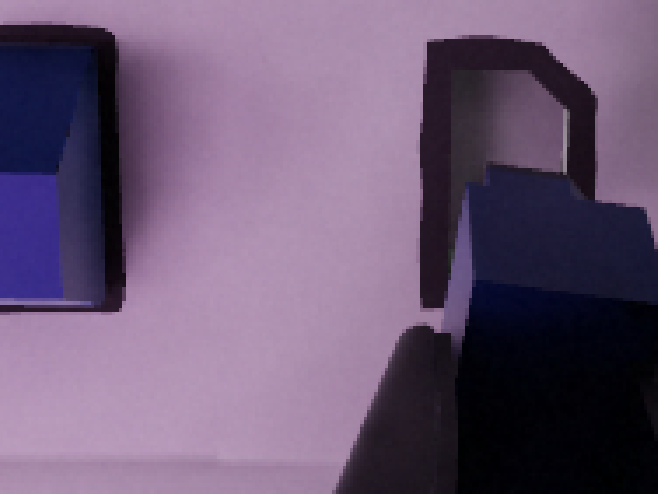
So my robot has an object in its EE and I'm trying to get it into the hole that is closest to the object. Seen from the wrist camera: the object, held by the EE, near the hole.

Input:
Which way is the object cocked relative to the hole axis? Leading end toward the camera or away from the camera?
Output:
toward
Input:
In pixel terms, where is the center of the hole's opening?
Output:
(508, 178)
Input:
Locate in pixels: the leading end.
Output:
(521, 277)
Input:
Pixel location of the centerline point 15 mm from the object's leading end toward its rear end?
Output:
(533, 369)
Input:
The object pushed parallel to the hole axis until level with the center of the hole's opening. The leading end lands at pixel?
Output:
(515, 179)
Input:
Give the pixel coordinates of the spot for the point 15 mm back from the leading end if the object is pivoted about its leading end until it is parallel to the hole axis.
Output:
(526, 354)
